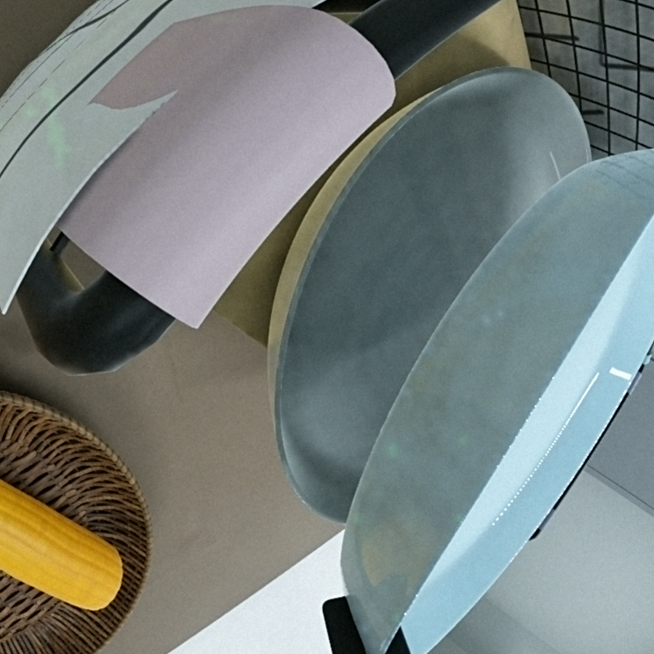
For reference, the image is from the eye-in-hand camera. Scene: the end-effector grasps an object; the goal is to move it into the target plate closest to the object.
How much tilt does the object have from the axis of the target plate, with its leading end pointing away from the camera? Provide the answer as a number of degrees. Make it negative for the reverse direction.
-1
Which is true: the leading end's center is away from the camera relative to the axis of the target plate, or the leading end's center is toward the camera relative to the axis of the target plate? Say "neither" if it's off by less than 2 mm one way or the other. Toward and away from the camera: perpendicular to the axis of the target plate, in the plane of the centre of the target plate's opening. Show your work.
Leading end at (522, 403), target plate at (484, 322)
Gap along the axis ≈ 31.7 mm
Pushed straight in, it lands at (446, 358)
Its miss has a component of 16.5 px toward the camera
Scale that way ≈ 1.17 px/mm
Offset = 16.5 / 1.17 = 14.1 mm
So: Toward
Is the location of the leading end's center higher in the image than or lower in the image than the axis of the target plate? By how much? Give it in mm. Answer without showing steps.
Lower, 18.1 mm
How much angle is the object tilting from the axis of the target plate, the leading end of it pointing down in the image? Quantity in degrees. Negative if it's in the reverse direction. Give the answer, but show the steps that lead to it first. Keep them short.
Leading end at (522, 403)
20 mm back along its center line: (574, 437)
If it were straight, that would be at (575, 436)
The difference has a component of 1.3 px down in the image
At about 3.2 px/mm, that's 1.3 / 3.2 = 0.4 mm
Its tail end leans asin(0.4 / 20) = 1° that way, so its leading end points up in the image
So: -1
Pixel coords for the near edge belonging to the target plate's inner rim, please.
(331, 221)
